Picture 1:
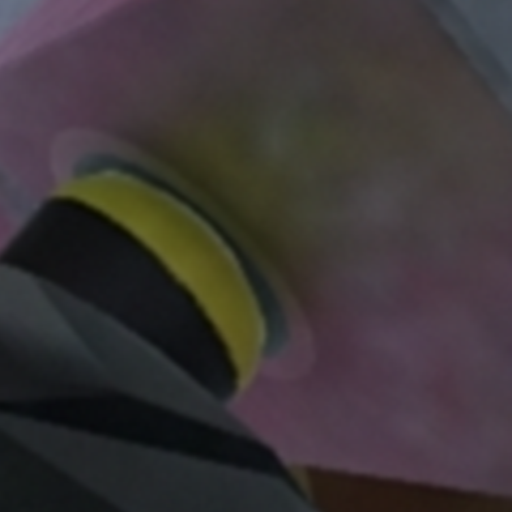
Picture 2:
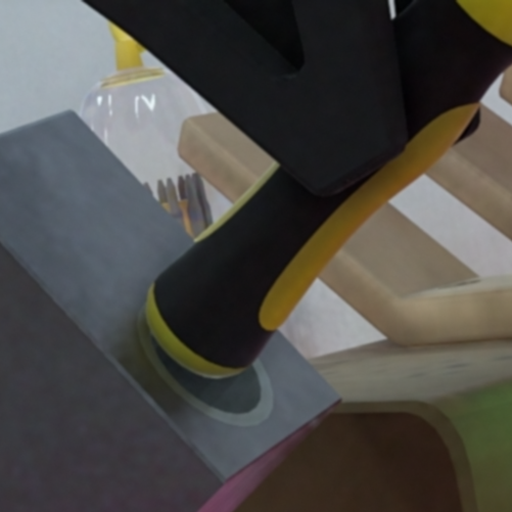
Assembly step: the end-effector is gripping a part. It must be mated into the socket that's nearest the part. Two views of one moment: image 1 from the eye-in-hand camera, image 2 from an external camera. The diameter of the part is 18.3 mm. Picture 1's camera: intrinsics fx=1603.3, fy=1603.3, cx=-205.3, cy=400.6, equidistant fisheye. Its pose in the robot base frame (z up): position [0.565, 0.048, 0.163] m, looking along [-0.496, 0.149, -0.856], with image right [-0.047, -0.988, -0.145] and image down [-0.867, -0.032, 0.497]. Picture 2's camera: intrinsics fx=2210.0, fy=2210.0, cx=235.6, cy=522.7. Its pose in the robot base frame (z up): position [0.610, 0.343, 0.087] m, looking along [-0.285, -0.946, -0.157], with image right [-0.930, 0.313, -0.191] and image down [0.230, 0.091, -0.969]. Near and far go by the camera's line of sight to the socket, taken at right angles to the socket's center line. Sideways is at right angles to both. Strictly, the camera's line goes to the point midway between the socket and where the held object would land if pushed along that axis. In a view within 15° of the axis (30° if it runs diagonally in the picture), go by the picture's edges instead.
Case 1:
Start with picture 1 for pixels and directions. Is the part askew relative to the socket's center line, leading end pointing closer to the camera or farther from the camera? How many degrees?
Farther, 1°
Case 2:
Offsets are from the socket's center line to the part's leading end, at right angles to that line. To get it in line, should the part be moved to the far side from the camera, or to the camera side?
To the far side from the camera, 4.0 mm.
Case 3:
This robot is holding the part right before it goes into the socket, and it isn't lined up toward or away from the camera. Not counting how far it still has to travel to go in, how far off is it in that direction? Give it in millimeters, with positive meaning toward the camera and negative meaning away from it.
+4.0 mm
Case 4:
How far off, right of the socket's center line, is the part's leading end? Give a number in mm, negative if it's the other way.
0.2
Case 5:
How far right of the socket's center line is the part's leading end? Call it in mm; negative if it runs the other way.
0.2
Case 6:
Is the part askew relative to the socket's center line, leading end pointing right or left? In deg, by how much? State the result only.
Right, 3°
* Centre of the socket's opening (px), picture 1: [179, 257]
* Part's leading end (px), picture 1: [191, 249]
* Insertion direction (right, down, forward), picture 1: [0.69, -0.71, 0.11]
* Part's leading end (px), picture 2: [186, 340]
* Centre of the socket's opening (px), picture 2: [206, 360]
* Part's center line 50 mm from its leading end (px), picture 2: [399, 102]
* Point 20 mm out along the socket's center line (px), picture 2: [290, 269]
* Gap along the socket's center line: 0.4 mm
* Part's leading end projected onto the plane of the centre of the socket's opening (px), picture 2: [185, 342]
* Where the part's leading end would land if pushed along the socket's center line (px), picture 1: [195, 245]
